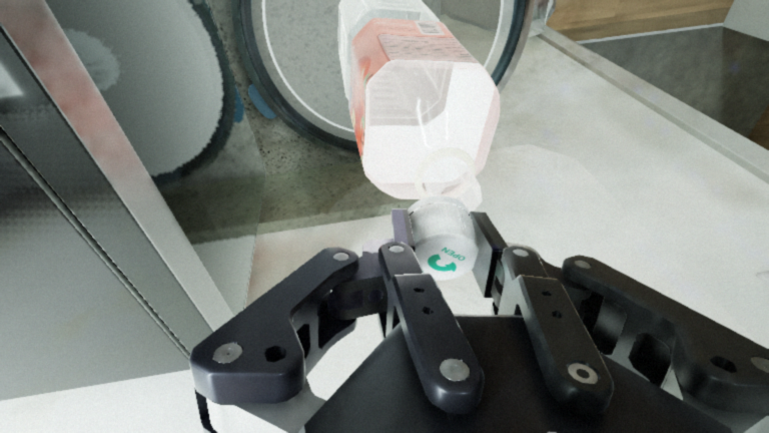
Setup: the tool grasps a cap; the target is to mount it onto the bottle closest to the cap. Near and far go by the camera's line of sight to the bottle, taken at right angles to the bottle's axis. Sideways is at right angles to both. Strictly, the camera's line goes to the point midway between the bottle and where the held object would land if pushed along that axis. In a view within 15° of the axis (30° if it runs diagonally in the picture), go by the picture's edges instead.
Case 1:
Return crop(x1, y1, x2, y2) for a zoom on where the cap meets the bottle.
crop(370, 160, 550, 340)
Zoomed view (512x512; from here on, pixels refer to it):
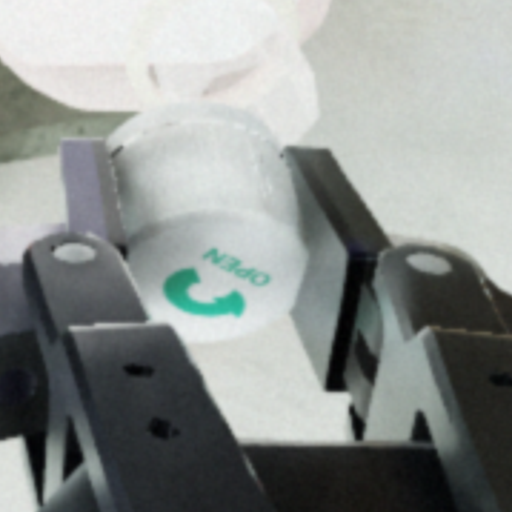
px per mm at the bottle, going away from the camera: 4.4
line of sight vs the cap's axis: 44°
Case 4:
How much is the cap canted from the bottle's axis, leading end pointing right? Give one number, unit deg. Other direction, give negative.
8
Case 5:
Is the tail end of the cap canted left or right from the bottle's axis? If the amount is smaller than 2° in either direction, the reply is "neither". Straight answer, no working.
left
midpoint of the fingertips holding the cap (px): (186, 199)
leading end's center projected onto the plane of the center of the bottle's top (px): (172, 135)
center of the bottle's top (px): (248, 117)
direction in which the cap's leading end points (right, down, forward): [0.00, -0.68, 0.74]
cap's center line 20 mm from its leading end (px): (200, 266)
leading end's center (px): (186, 173)
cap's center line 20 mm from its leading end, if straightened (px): (219, 263)
